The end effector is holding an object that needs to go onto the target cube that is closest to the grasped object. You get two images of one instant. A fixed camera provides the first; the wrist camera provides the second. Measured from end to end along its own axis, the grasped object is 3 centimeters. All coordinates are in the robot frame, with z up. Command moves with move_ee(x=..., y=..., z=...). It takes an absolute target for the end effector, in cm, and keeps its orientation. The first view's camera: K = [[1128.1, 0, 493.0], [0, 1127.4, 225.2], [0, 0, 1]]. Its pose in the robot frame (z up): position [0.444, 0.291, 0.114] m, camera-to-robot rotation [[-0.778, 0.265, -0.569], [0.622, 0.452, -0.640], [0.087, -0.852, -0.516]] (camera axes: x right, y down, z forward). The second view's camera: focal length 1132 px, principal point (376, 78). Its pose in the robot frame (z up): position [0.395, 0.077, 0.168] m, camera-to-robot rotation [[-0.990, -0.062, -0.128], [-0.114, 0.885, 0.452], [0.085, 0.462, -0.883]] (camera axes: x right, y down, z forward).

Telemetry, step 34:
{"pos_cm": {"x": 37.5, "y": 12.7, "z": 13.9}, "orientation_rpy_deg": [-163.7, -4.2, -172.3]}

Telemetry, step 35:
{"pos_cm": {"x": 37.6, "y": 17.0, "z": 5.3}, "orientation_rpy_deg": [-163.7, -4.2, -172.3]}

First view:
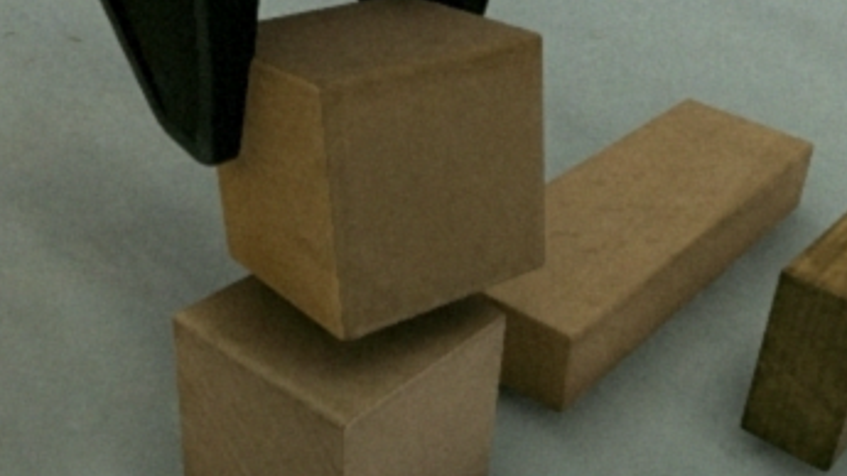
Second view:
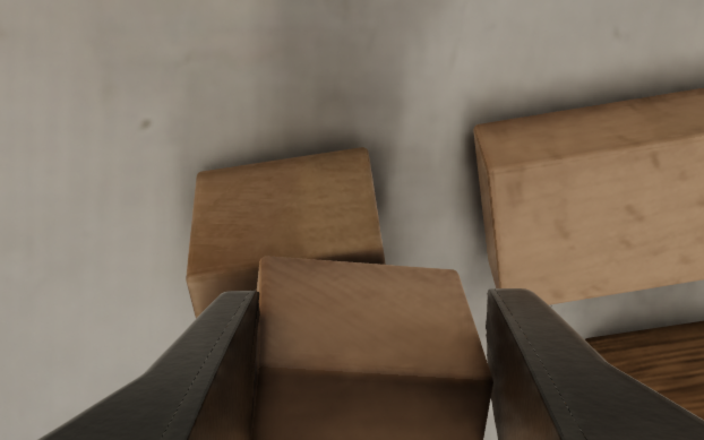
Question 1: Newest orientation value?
[-163.7, -4.2, -172.3]
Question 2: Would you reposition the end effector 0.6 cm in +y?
move_ee(x=37.6, y=17.6, z=5.3)
